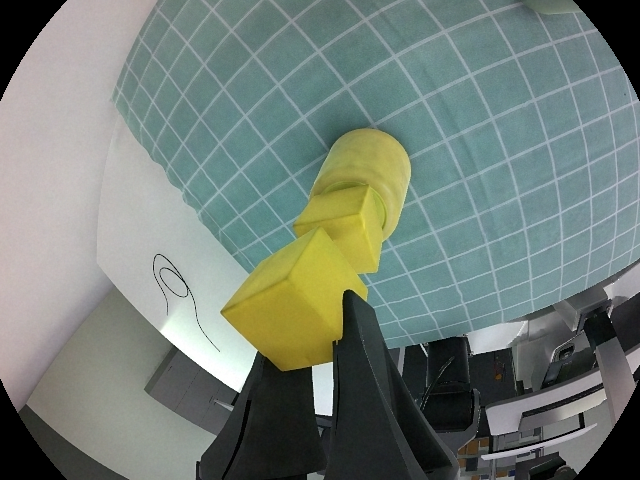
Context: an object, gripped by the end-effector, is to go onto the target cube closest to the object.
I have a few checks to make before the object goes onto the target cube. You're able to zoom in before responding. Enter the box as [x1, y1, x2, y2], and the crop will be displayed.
[200, 170, 410, 380]
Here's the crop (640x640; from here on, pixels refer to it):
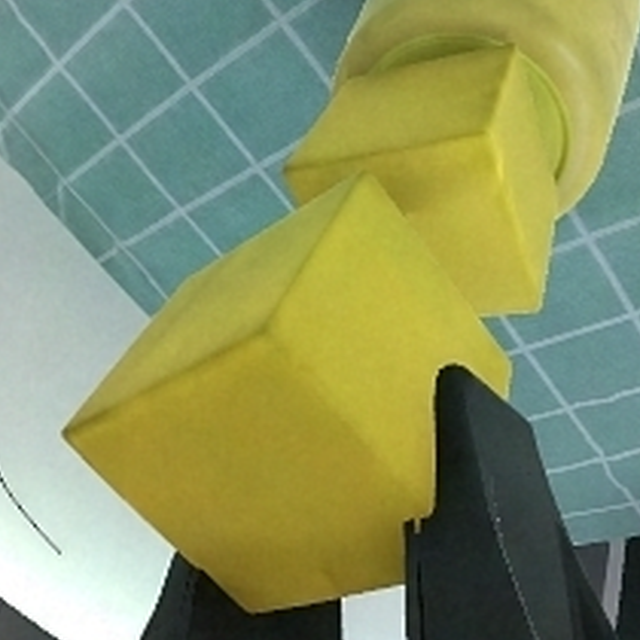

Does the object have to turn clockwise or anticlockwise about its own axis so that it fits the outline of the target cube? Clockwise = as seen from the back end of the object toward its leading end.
Clockwise

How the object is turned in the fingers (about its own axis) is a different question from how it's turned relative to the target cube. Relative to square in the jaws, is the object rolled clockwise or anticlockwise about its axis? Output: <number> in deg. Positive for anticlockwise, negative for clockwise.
2

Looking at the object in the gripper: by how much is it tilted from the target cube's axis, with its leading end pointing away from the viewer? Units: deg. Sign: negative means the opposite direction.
9

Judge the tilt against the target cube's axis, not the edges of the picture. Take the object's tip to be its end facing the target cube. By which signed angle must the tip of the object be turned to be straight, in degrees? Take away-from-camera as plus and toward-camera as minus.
-9°

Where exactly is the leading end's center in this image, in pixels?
(343, 321)

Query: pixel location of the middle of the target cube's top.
(412, 243)

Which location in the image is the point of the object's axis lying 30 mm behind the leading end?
(269, 476)

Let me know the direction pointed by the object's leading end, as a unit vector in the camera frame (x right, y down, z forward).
[0.24, -0.44, 0.86]

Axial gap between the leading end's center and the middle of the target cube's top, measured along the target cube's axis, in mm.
20.6 mm

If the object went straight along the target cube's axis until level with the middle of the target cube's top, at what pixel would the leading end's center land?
(384, 234)

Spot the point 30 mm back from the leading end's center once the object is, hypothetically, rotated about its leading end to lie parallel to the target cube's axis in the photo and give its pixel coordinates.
(260, 497)
